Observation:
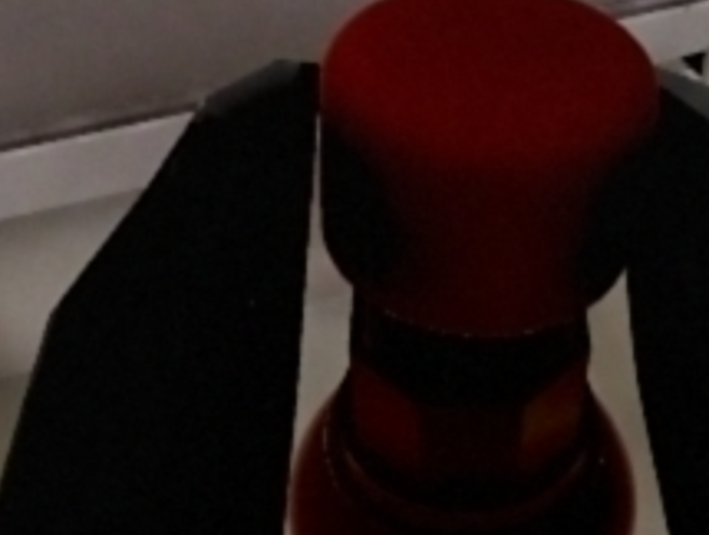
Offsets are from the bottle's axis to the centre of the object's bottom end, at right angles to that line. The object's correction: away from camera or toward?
Toward the camera.

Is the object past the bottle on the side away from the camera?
Yes

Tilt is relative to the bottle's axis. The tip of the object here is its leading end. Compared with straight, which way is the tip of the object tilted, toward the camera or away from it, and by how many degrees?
Toward the camera, 2°

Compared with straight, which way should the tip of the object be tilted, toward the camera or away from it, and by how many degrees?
Away from the camera, 2°

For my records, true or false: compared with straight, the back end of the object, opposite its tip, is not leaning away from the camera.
False

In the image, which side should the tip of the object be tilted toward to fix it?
Right

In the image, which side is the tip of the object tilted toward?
Left

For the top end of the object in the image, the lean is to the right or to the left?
right
